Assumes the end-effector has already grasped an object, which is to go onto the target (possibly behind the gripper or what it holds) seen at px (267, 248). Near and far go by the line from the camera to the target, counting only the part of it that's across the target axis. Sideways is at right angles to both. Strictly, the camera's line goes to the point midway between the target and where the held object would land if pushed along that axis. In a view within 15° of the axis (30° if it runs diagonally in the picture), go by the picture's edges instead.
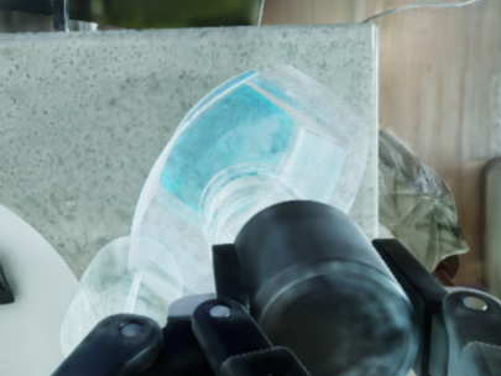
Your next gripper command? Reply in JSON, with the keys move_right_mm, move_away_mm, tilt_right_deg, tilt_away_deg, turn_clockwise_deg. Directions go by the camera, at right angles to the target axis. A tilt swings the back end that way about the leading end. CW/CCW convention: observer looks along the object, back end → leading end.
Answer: {"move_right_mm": -7.0, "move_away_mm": -6.3, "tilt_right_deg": 2, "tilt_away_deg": -5, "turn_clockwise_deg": 0}
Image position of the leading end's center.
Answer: (299, 263)
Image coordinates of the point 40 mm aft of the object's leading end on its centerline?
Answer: (331, 337)
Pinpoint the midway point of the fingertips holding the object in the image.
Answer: (300, 268)
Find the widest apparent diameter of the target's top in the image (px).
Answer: 110 px
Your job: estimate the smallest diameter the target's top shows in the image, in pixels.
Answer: 105 px
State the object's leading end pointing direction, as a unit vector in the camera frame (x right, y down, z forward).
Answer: [0.03, -0.19, 0.98]
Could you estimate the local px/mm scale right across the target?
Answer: 3.2
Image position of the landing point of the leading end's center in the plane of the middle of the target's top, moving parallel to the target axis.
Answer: (295, 256)
